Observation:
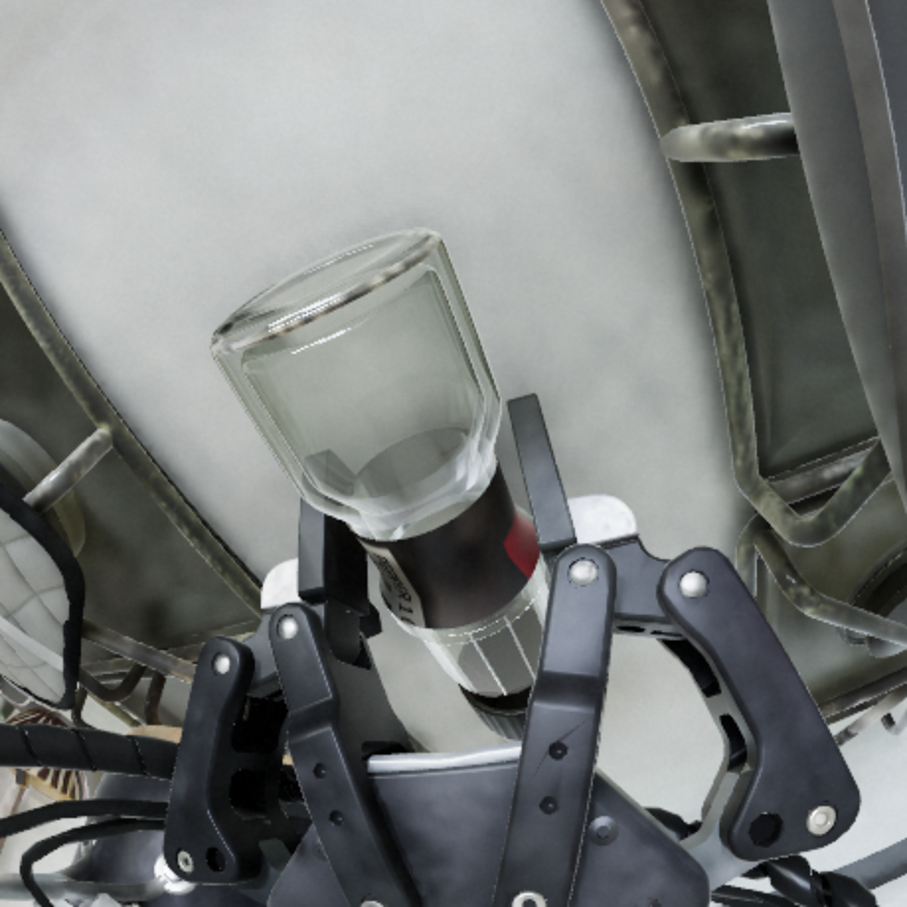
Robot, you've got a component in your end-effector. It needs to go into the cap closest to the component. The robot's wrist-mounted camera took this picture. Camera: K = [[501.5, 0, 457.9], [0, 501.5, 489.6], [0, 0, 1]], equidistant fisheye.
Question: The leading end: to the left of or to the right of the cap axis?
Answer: Left
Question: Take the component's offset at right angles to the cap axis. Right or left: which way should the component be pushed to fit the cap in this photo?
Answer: It should be pushed to the right.
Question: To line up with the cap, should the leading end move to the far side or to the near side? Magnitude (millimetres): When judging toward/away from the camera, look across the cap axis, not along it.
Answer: Far side, 2.1 mm
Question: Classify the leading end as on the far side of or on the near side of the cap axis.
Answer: Near side
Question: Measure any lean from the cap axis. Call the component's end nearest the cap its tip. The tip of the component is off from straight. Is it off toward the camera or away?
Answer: away
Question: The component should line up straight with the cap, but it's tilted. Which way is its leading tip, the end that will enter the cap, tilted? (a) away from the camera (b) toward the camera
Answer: a
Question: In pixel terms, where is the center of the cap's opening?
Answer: (516, 657)
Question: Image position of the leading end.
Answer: (501, 644)
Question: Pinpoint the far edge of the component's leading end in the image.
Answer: (482, 604)
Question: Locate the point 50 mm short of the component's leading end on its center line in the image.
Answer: (445, 536)
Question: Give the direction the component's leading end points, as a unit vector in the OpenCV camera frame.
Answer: [0.33, 0.73, 0.60]
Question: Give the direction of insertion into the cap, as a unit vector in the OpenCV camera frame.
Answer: [0.34, 0.76, 0.56]
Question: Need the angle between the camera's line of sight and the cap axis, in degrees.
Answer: 36°
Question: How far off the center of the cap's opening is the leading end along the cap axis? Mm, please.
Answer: 12.9 mm
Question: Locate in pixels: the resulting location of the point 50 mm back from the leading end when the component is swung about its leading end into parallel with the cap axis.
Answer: (444, 529)
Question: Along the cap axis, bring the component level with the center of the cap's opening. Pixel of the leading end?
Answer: (512, 665)
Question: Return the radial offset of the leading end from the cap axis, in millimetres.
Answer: 3.2 mm
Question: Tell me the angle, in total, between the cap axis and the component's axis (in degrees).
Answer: 3°
